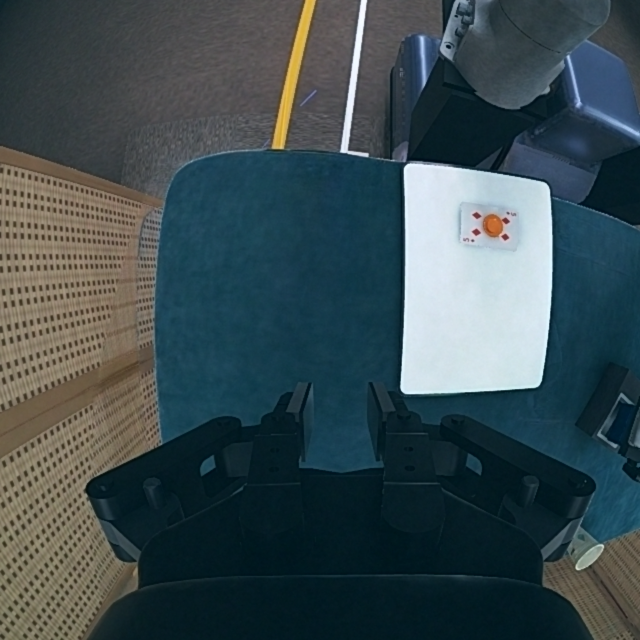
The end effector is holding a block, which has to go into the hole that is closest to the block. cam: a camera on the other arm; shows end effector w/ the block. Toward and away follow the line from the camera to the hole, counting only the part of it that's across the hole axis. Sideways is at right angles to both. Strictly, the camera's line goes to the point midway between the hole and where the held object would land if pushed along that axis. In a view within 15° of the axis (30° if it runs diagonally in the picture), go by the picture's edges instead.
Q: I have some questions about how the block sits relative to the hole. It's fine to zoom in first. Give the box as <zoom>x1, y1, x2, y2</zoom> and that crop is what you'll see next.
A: <zoom>540, 360, 640, 460</zoom>
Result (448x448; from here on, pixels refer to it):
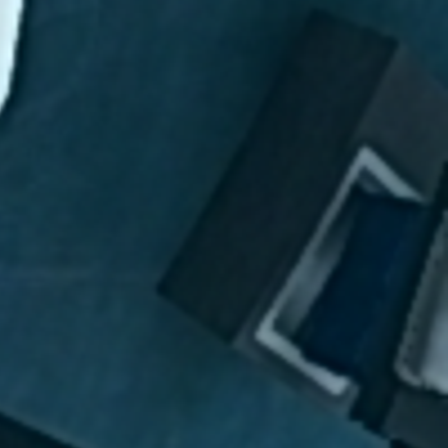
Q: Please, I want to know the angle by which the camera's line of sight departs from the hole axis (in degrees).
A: 56
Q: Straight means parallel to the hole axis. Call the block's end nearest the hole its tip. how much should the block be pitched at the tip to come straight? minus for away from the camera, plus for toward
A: +23°
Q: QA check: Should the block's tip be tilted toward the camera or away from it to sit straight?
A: The tip should be tilted 23° toward the camera.
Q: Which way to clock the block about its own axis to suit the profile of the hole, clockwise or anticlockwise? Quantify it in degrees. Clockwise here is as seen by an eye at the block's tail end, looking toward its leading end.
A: 6 degrees clockwise
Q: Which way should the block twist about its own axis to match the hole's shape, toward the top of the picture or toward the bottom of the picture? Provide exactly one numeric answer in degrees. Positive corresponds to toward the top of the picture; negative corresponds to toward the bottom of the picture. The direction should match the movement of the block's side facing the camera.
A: 6
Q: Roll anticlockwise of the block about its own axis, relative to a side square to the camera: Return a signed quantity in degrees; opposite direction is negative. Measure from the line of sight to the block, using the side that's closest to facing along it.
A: -8
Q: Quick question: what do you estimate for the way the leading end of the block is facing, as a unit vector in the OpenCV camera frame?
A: [0.33, 0.16, 0.93]
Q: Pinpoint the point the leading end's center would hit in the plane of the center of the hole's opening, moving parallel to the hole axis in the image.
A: (352, 279)
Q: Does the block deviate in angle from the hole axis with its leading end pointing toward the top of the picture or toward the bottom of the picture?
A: down
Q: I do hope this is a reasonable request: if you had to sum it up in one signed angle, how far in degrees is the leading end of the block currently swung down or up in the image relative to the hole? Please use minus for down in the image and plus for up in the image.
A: -8°
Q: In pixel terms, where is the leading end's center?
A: (387, 301)
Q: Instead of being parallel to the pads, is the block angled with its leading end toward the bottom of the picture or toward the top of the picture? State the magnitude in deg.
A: Can't tell exactly from this view: somewhere between 31 degrees up and 45 degrees down. I'd look again from closer, or from another side.
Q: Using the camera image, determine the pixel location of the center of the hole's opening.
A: (353, 276)
